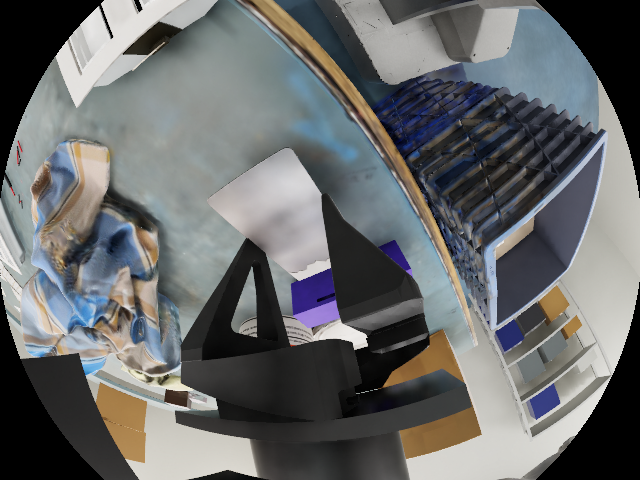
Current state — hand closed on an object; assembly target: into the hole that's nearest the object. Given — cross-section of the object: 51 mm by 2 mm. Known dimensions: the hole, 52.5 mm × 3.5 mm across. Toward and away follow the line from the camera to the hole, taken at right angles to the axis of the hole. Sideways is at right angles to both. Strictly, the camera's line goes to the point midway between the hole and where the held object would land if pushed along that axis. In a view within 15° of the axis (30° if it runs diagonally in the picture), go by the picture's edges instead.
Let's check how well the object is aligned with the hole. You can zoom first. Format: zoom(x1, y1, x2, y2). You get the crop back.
zoom(180, 70, 450, 340)
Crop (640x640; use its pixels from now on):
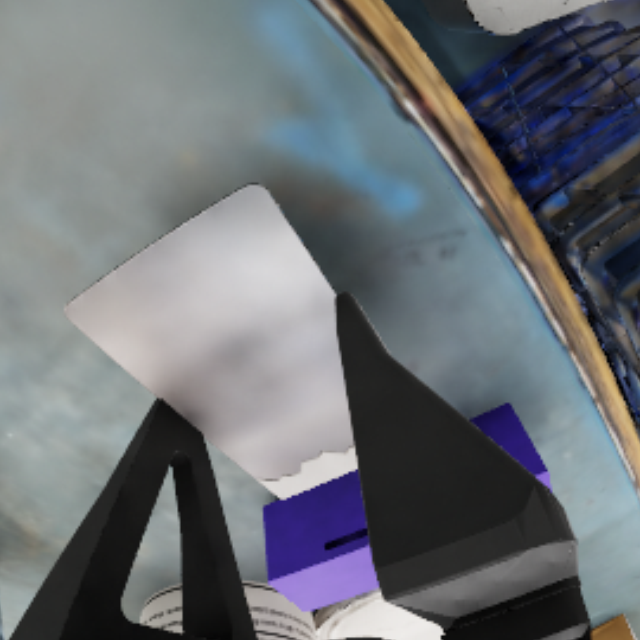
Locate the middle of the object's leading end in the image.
(350, 469)
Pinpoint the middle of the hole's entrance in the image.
(389, 522)
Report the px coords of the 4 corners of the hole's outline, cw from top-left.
(323, 543), (456, 490), (459, 498), (324, 551)
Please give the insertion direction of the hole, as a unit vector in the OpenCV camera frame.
[0.42, 0.65, 0.63]
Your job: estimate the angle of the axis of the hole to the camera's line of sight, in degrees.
37 deg
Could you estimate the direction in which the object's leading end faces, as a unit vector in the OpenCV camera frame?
[0.44, 0.54, 0.71]
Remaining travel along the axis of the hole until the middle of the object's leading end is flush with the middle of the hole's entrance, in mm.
34.4 mm
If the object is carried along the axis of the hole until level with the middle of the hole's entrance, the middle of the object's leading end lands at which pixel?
(388, 523)
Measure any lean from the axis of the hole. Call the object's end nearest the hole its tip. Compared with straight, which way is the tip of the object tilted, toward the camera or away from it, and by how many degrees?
Away from the camera, 6°
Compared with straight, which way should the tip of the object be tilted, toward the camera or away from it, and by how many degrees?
Toward the camera, 6°
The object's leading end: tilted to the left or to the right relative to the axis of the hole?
right
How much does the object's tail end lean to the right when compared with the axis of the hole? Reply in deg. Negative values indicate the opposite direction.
-5
